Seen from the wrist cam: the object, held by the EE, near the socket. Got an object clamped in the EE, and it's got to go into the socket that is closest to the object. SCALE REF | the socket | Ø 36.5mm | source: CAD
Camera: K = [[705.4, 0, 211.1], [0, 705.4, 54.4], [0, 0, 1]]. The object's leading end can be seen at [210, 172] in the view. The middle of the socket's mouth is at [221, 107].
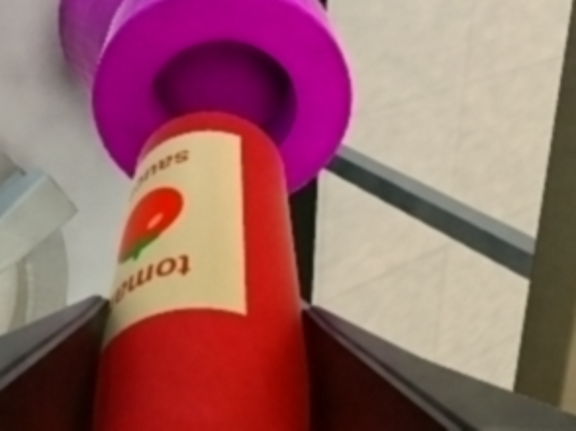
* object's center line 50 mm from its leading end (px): [203, 366]
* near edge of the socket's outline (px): [221, 39]
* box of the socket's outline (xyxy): [147, 39, 297, 170]
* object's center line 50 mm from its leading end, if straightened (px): [209, 368]
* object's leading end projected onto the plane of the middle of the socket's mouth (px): [210, 113]
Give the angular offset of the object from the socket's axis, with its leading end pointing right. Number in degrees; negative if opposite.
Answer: 1
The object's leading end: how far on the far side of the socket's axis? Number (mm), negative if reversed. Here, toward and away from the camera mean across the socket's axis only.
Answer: 1.5
